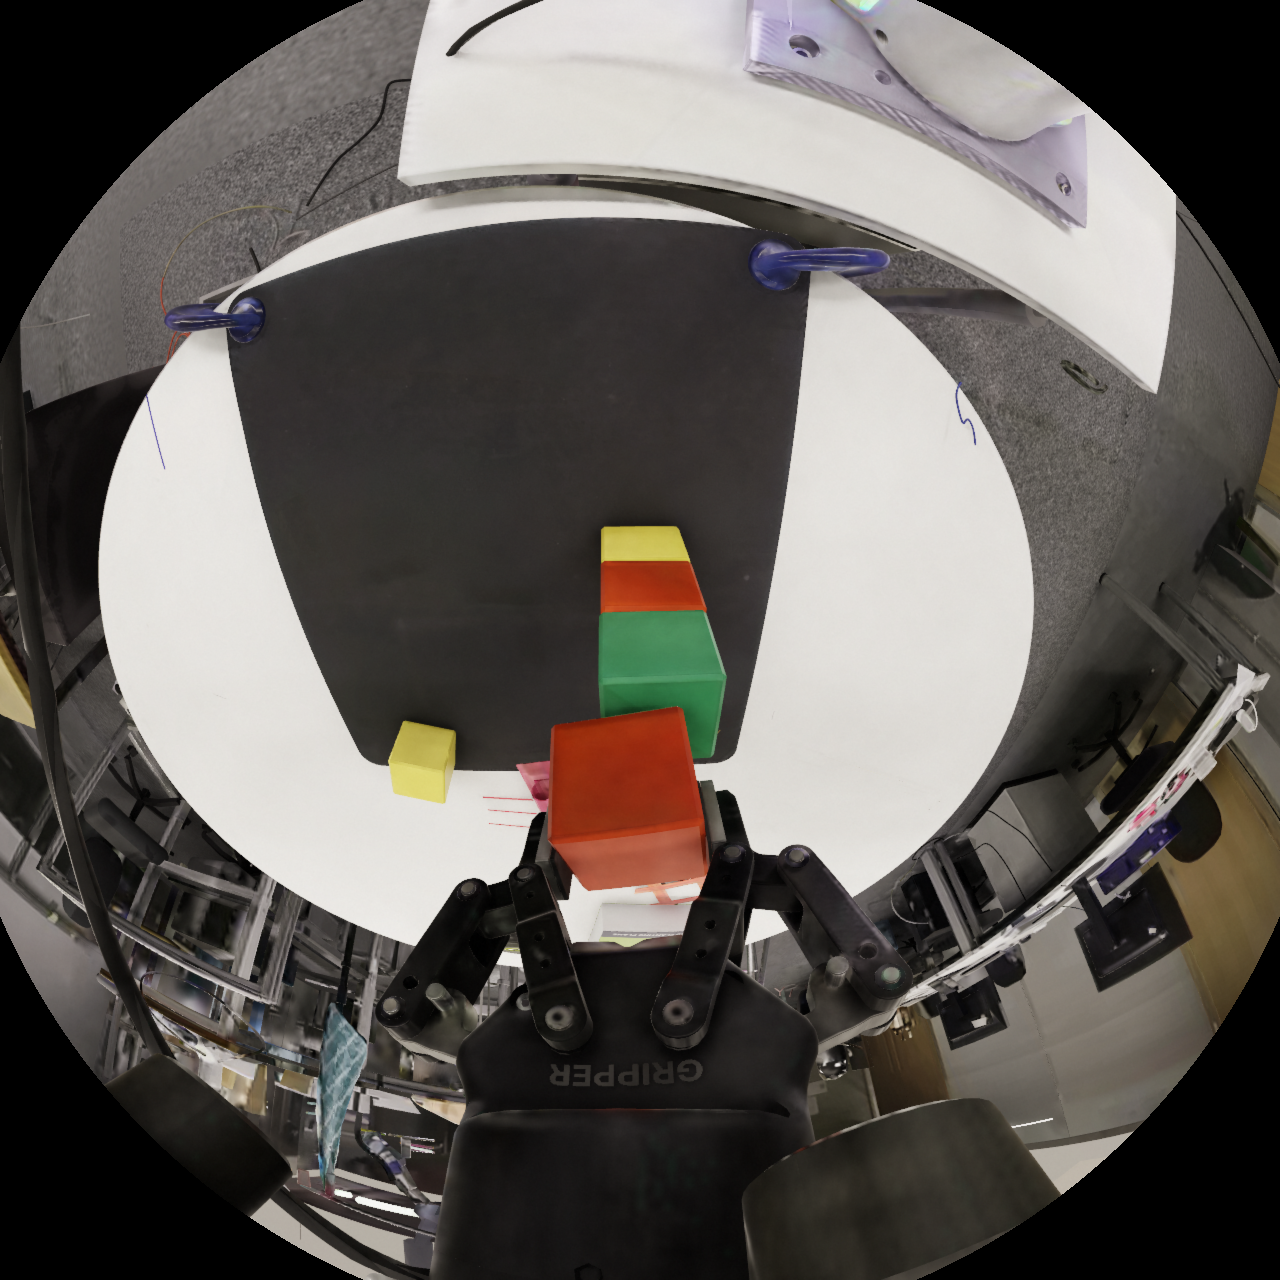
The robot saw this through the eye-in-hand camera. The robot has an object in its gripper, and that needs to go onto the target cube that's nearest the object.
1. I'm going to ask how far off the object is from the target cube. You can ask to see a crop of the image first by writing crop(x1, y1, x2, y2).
crop(450, 560, 840, 950)
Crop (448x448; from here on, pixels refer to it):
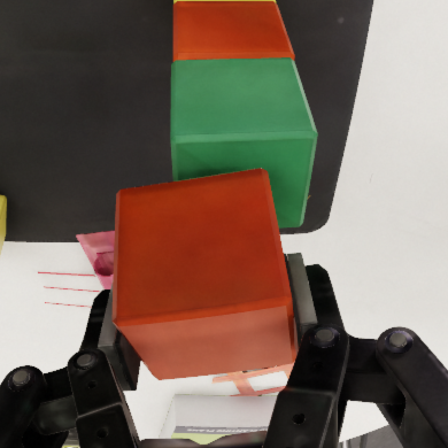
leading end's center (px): (202, 219)
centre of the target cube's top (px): (243, 189)
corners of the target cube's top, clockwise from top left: (172, 141), (317, 135), (302, 228), (178, 235)
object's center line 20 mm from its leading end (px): (206, 267)
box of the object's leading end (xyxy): [116, 163, 276, 263]
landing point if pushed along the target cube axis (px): (201, 204)
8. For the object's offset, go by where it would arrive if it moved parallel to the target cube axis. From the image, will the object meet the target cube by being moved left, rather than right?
No
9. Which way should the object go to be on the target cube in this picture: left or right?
right
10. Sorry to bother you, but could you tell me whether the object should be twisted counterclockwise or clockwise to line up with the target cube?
Clockwise
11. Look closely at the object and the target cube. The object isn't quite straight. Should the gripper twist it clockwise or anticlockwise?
clockwise
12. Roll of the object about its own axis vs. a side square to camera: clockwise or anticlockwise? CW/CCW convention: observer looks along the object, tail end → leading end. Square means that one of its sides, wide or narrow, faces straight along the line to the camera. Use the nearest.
anticlockwise
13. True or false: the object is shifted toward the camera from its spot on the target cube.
False
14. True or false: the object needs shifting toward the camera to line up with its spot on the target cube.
True
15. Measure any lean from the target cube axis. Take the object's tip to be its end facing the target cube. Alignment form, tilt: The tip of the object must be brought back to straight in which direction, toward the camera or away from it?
The tip must be brought back 4.8° away from the camera.
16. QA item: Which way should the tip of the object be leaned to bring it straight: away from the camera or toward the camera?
The tip should be leaned 4.8° away from the camera.
